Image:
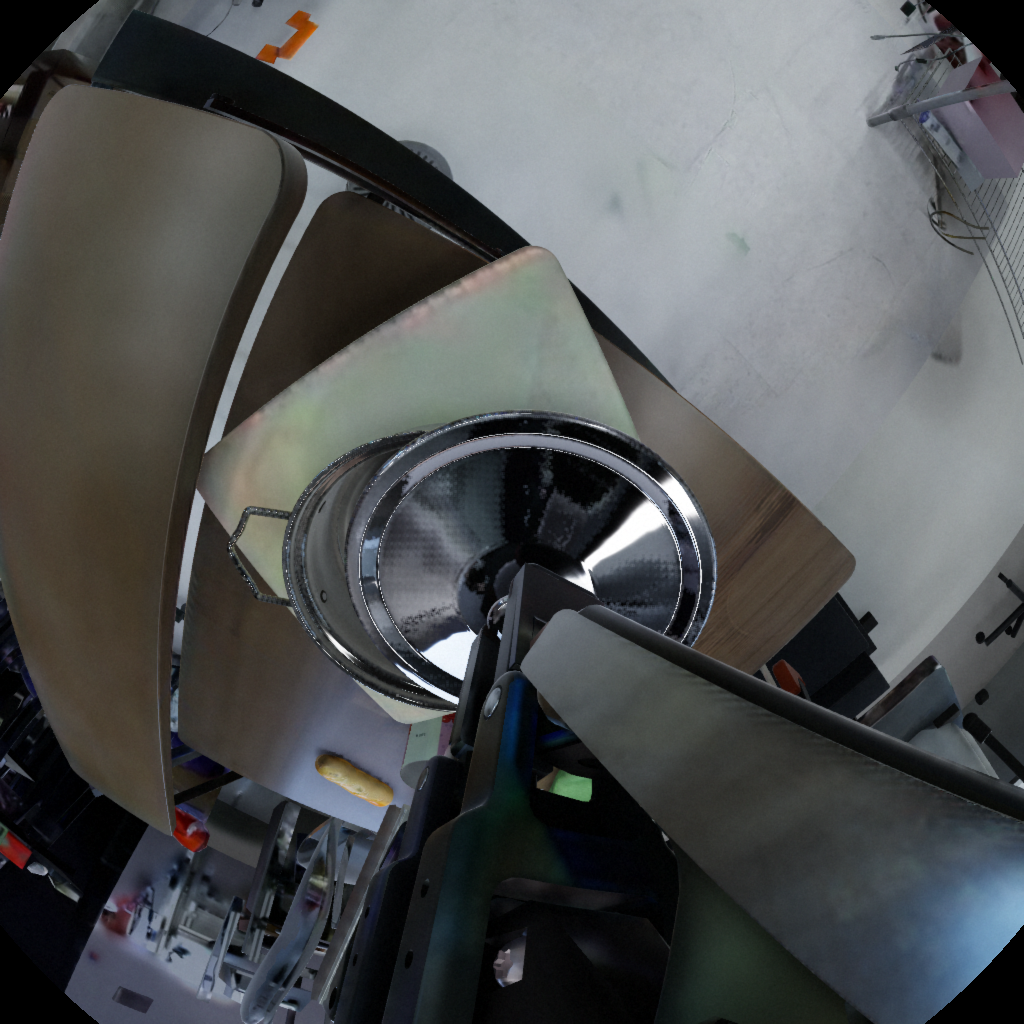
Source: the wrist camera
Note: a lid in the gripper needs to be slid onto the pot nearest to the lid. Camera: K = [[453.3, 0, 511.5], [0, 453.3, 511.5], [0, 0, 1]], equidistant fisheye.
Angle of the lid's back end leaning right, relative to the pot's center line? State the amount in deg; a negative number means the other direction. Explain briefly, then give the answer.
Leading end at (527, 595)
10 mm back along its center line: (524, 620)
If it were straight, that would be at (528, 620)
The difference has a component of 3.5 px left
At about 4.11 px/mm, that's 3.5 / 4.11 = 0.9 mm
Its back end leans asin(0.9 / 10) = 5° that way, so its leading end points right
So: -5
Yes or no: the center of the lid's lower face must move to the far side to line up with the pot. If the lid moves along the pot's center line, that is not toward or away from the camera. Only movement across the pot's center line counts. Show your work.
Leading end at (527, 595), pot at (446, 603)
Gap along the axis ≈ 5.1 mm
Pushed straight on, it lands at (527, 584)
Its miss has a component of 26.6 px to the near side
Scale that way ≈ 2.87 px/mm
Offset = 26.6 / 2.87 = 9.3 mm
So: yes
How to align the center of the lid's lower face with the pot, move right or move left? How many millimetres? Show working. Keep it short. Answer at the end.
Leading end at (527, 595), pot at (446, 603)
Gap along the axis ≈ 5.1 mm
Pushed straight on, it lands at (527, 584)
Its miss has a component of 78.3 px right
Scale that way ≈ 3.64 px/mm
Offset = 78.3 / 3.64 = 21.5 mm
So: left, 21.5 mm
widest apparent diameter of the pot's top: 345 px
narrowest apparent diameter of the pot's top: 278 px
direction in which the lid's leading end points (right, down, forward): [0.09, -0.45, 0.89]
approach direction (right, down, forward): [0.01, -0.45, 0.89]
